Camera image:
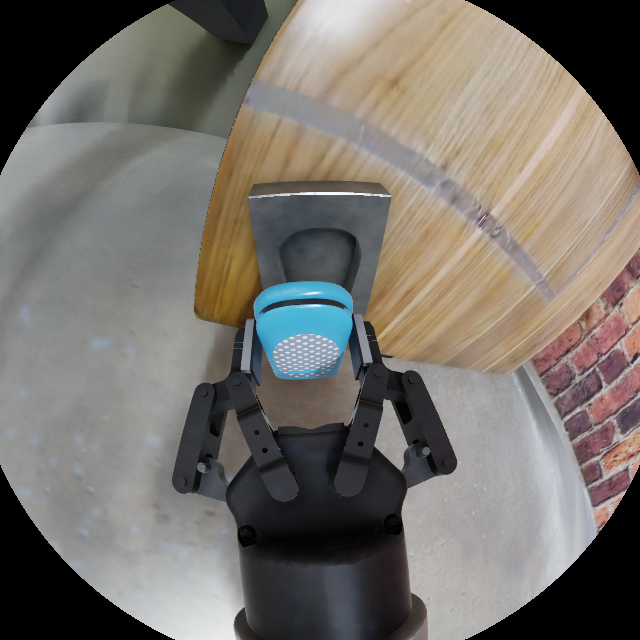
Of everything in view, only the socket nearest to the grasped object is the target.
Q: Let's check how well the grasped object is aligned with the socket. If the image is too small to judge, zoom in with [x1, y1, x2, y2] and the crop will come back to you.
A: [210, 180, 420, 390]
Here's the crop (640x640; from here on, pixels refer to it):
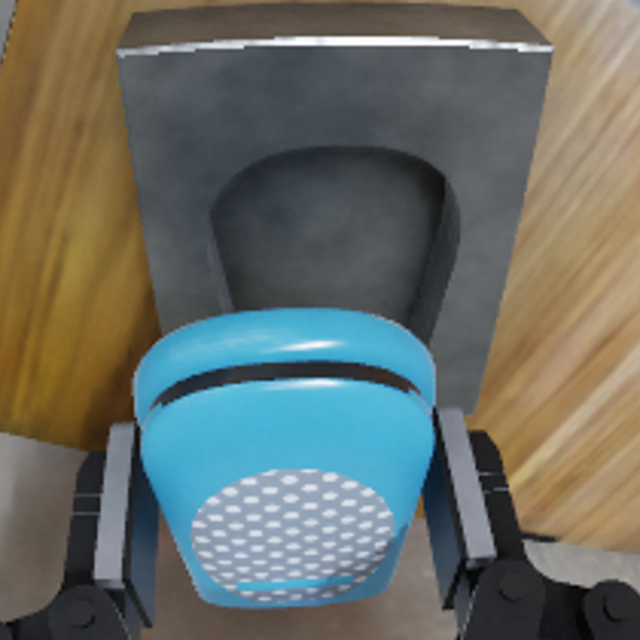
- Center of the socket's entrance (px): (333, 283)
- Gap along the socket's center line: 39.0 mm
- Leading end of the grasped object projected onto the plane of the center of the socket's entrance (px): (277, 298)
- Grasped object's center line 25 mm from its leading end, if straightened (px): (292, 517)
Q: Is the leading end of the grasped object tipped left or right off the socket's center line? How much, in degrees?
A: Right, 1 degree
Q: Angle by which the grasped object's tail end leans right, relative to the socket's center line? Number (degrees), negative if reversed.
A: -1
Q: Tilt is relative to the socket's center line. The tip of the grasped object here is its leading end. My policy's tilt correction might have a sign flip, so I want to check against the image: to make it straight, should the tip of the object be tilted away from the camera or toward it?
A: The tip should be tilted away from the camera.
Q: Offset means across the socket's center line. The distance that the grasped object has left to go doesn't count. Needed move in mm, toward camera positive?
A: 3.0 mm
